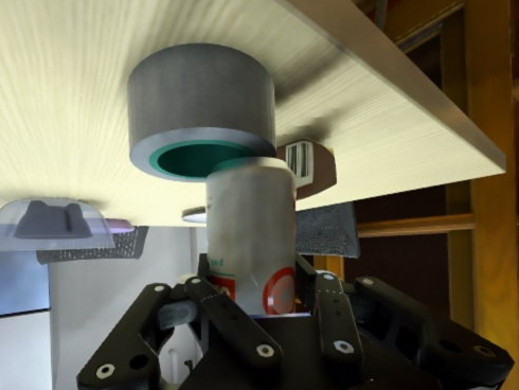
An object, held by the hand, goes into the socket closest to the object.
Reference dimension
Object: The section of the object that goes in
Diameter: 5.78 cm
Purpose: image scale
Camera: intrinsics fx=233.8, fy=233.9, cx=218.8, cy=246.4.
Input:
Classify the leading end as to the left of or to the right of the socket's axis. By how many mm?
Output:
29.4 mm right
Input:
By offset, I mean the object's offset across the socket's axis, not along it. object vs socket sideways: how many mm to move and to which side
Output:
29.4 mm, left
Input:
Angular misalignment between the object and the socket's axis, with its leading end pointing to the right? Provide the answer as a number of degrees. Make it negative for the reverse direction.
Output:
1
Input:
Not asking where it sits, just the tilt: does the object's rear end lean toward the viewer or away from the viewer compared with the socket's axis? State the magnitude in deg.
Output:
4 degrees away
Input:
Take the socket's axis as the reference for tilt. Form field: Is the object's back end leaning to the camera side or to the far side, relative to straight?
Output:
The back end leans 4° to the far side.
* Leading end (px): [249, 166]
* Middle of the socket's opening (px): [204, 163]
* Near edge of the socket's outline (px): [198, 144]
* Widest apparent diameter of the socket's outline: 93 px
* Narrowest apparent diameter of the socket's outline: 33 px
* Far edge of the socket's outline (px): [208, 177]
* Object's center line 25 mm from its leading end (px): [249, 205]
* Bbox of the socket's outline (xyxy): [157, 143, 250, 177]
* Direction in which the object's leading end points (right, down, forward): [-0.02, -1.00, -0.08]
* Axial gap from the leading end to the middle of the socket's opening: 4.3 mm
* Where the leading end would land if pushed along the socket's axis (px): [249, 160]
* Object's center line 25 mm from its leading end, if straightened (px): [250, 205]
